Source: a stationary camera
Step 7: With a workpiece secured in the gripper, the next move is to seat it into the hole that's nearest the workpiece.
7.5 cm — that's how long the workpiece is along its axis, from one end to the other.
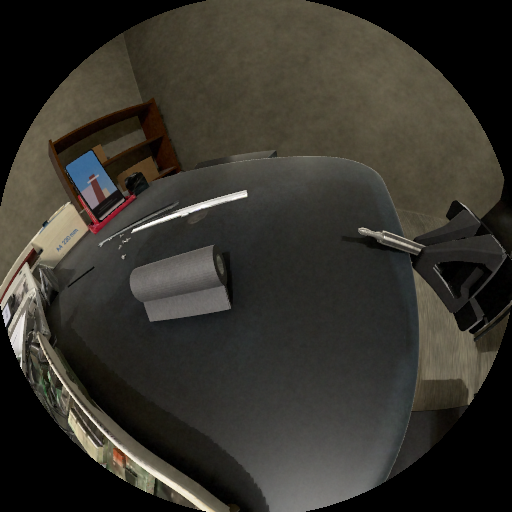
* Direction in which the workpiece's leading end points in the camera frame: [-0.98, -0.18, -0.02]
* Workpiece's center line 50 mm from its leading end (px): [420, 250]
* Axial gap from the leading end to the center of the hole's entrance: 65 mm
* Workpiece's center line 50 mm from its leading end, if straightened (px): [421, 213]

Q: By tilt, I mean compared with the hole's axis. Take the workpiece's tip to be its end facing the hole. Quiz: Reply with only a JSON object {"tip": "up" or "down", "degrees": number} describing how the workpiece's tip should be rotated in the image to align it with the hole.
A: {"tip": "down", "degrees": 24}
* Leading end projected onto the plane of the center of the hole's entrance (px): [218, 264]

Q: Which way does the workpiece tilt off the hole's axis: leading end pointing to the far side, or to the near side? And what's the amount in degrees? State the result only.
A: Near side, 5°

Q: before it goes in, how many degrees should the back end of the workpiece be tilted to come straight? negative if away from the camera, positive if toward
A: +5°
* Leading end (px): [358, 229]
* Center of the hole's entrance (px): [220, 265]

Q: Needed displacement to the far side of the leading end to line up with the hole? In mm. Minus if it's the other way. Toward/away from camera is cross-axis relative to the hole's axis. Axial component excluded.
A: 3

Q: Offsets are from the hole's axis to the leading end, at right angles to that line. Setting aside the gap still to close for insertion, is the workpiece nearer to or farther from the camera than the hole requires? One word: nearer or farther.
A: nearer
